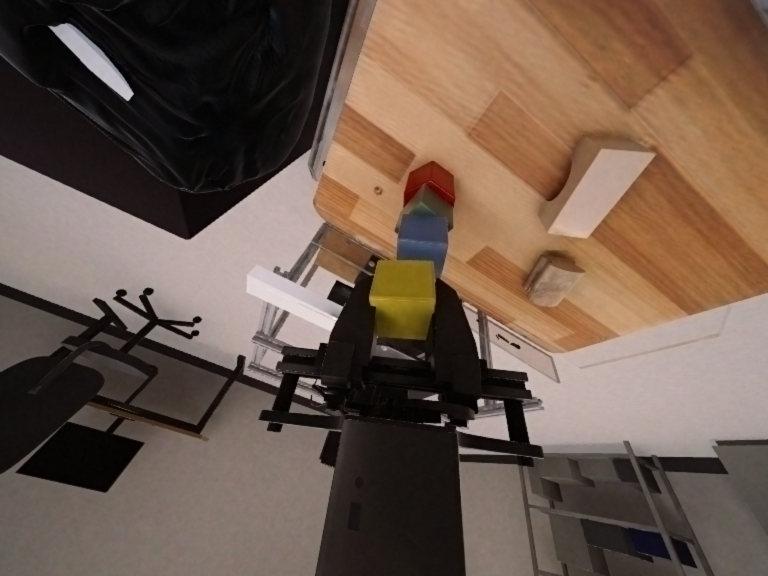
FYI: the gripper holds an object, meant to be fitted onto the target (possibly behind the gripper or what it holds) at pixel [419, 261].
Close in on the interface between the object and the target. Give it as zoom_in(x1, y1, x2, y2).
zoom_in(350, 210, 490, 350)
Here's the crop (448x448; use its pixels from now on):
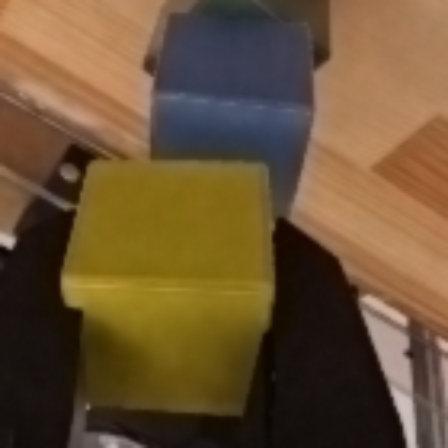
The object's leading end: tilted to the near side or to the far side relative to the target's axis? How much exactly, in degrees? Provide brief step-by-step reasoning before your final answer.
If it were straight, the object would be seen about 46° from end-on
It's seen about 41° from end-on
Its tail end leans 46 - 41 = 5° to the near side, so its leading end points to the far side
Answer: far side, 5 degrees
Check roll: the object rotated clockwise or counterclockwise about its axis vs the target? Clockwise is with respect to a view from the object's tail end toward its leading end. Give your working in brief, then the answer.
Across its leading end, its midline runs from [96, 223] to [262, 228]
Matched to the target, that would run from [96, 218] to [262, 233]
So it's rolled about 4° counterclockwise
Answer: counterclockwise
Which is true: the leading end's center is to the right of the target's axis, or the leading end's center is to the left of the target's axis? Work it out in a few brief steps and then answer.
Leading end at [178, 226], target at [223, 163]
Gap along the axis ≈ 18.0 mm
Pushed straight on, it lands at [192, 160]
Its miss has a component of 31.6 px left
Scale that way ≈ 5.28 px/mm
Offset = 31.6 / 5.28 = 6.0 mm
Answer: left
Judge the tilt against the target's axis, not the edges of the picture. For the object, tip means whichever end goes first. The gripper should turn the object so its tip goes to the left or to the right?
So the tip goes to the right.
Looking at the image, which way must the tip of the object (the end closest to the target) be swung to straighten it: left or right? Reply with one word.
right
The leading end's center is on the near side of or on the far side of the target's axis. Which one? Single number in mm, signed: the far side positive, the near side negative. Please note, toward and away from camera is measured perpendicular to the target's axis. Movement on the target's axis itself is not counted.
0.5
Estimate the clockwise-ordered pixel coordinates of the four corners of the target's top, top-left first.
[149, 90], [317, 109], [289, 228], [146, 208]
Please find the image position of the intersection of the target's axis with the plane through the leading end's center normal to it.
[212, 230]
